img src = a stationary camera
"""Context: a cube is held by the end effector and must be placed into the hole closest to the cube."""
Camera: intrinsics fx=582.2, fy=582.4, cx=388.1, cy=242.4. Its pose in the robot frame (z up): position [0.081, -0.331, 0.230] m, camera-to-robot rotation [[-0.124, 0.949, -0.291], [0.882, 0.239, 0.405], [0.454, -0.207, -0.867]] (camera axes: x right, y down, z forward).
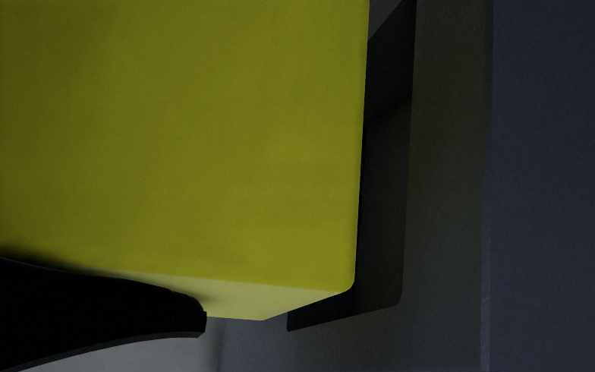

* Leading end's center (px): (313, 167)
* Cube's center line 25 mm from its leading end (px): (189, 143)
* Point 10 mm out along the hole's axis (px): (299, 172)
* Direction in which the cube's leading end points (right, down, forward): [0.91, 0.13, 0.39]
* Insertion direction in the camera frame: [0.89, 0.17, 0.43]
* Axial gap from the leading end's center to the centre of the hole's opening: 8.2 mm
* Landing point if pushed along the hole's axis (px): (348, 175)

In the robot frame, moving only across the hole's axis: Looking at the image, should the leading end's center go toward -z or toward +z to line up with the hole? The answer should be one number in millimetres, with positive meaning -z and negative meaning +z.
3.5

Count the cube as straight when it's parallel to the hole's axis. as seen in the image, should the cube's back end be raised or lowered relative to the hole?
it should be raised.

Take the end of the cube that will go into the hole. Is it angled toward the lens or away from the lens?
Toward the lens

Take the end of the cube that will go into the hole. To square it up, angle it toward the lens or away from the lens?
Away from the lens

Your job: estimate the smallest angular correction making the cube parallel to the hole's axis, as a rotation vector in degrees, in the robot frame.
[-3, 0, -2]

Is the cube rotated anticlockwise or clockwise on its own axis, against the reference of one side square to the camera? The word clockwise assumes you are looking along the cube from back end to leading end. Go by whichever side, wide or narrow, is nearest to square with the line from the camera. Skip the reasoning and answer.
Anticlockwise

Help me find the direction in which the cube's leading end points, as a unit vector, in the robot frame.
[-0.10, 0.99, 0.05]

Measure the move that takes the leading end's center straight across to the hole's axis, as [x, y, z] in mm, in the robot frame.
[0.5, 0.0, -3.5]

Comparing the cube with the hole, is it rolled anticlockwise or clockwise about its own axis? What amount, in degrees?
1° clockwise

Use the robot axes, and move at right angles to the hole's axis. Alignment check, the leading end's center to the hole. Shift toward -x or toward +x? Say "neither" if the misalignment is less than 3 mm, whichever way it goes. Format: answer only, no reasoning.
neither

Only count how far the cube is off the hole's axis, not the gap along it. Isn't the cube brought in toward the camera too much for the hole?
Yes
